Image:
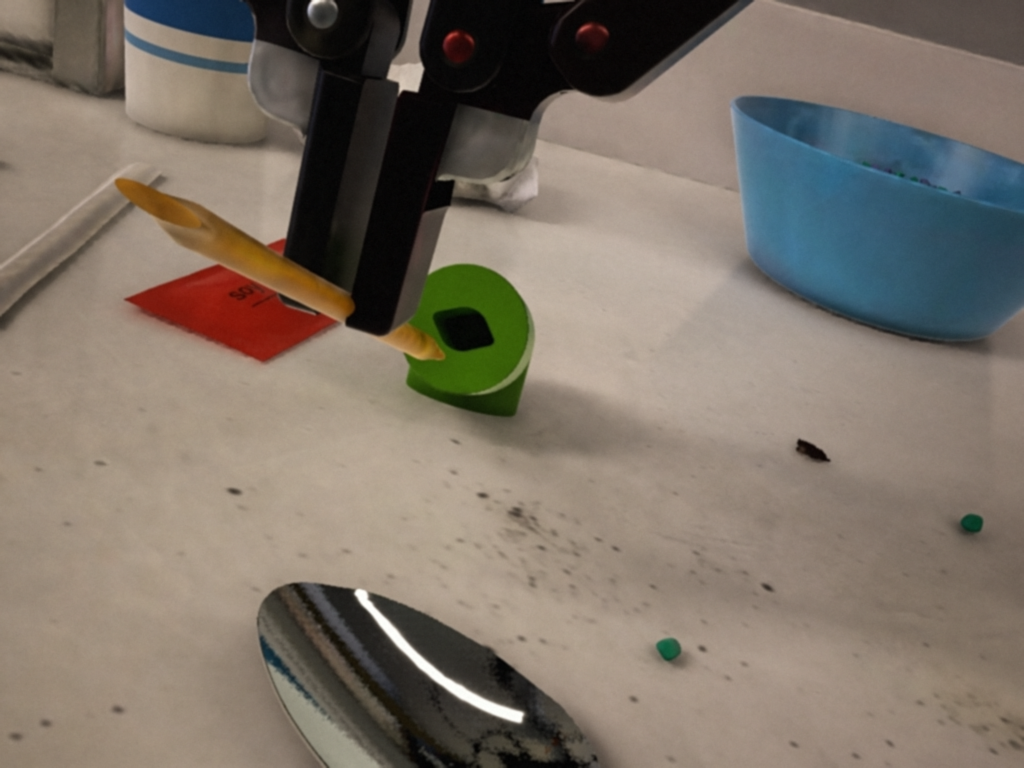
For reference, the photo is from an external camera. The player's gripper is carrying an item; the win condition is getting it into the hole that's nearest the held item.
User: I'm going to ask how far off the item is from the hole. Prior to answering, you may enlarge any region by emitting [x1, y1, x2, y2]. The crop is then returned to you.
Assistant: [310, 240, 520, 450]
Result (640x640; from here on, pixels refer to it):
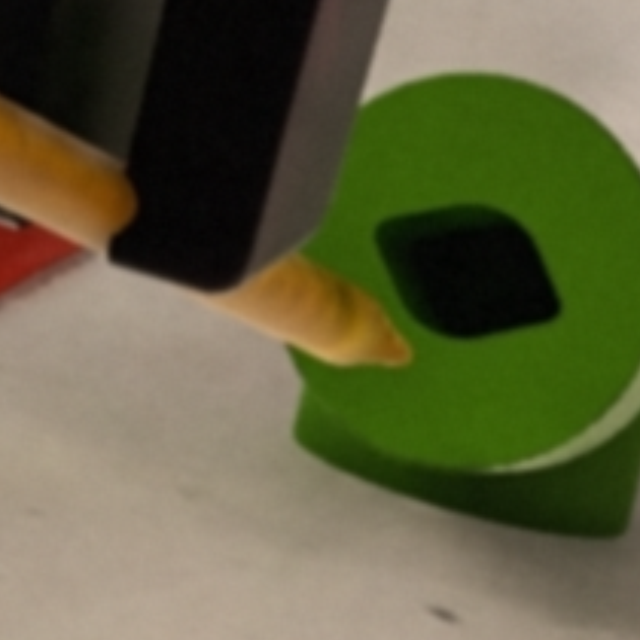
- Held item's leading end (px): [360, 333]
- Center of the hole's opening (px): [466, 270]
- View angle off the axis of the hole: 8°
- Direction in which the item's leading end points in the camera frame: [0.08, 0.05, 1.00]
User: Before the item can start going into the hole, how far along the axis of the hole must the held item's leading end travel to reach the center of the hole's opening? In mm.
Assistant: Hard to tell when looking along the axis: probably 0 to 22 mm. A look from the side would help.
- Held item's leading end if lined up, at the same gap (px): [444, 258]
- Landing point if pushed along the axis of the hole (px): [387, 340]
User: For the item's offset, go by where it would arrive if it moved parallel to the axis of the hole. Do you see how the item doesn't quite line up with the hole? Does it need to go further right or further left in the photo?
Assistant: It needs to go further right.
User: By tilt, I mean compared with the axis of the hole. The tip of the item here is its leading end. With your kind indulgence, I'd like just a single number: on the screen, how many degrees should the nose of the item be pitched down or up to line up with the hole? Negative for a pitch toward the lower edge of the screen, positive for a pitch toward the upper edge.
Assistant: +2°
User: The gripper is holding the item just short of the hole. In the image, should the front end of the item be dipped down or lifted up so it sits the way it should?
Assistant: up
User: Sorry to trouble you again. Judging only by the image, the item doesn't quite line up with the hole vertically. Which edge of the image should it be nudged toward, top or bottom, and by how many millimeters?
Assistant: Top, 5.8 mm
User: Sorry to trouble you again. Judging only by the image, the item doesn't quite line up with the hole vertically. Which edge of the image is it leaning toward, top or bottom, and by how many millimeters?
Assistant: Bottom, 5.8 mm
